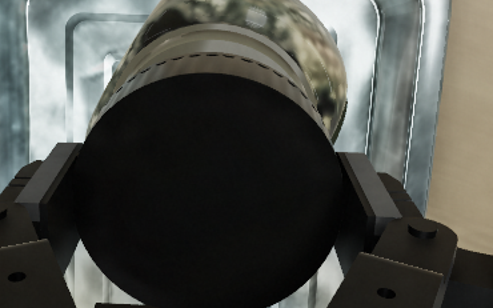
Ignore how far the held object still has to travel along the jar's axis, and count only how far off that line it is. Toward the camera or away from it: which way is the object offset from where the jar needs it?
Away

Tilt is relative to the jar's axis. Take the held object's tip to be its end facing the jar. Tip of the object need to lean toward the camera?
No

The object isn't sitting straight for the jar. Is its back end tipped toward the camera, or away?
Away

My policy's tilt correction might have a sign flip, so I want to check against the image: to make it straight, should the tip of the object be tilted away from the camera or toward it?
The tip should be tilted away from the camera.
